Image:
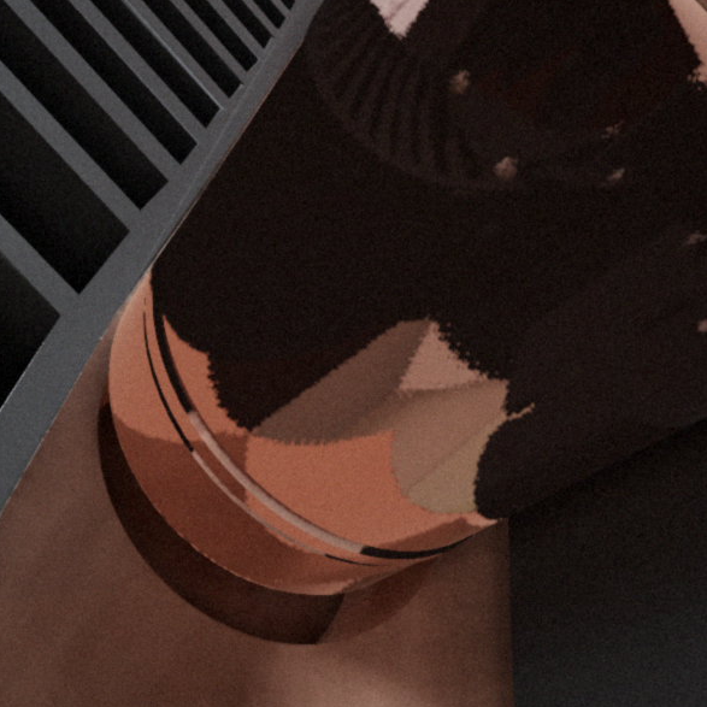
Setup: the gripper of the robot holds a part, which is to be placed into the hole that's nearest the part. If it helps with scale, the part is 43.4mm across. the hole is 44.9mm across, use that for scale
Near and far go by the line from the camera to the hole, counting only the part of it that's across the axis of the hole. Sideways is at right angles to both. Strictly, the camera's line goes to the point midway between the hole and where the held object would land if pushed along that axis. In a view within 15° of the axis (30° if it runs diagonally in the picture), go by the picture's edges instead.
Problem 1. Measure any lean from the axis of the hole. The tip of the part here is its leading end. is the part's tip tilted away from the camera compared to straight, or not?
no
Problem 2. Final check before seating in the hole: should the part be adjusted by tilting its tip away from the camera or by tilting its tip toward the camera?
It should be adjusted by tilting its tip 4° away from the camera.
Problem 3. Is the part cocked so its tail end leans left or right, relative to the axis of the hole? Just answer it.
right
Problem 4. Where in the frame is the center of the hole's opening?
(291, 440)
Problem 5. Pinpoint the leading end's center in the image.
(285, 409)
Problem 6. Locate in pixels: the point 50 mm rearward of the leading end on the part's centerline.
(649, 79)
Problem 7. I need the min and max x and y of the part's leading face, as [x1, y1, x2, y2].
[104, 263, 428, 598]
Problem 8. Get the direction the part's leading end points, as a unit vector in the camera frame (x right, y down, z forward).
[-0.54, 0.54, 0.64]
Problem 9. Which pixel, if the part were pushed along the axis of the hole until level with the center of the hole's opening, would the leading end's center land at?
(275, 420)
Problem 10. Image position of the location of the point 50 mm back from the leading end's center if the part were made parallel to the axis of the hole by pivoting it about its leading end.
(611, 61)
